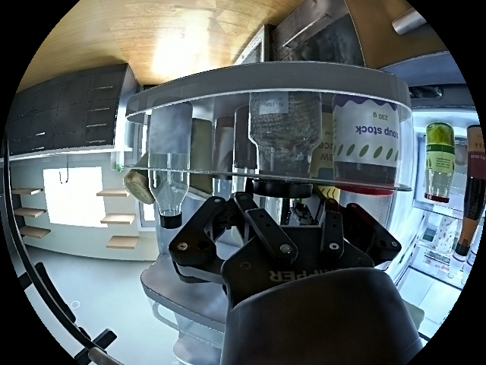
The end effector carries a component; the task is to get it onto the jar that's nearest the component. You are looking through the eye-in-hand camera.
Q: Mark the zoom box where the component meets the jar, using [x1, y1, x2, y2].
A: [220, 110, 340, 230]
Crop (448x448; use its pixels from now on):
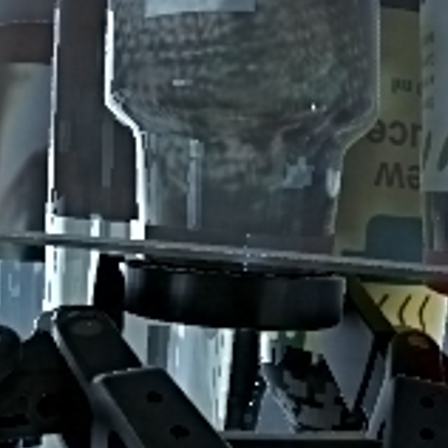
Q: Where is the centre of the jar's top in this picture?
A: (232, 259)
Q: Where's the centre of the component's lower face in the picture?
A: (231, 268)
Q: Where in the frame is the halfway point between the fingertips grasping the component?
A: (221, 289)
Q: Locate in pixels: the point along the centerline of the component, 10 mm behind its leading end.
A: (229, 307)
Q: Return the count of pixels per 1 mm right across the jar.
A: 3.9
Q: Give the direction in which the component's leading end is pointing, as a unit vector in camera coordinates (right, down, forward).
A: [0.06, -1.00, -0.06]
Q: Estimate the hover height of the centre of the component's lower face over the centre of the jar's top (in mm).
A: 2.3 mm
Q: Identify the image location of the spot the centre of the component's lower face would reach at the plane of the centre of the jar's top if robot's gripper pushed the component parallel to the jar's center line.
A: (232, 259)
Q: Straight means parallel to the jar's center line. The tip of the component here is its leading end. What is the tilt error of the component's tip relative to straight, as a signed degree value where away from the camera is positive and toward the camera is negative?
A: +5°
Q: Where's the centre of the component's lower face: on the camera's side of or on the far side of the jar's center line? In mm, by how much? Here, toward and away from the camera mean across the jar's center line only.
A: Hard to tell from this view: somewhere between 13.0 mm to the camera's side and 16.0 mm to the far side. A closer look or another angle would help.
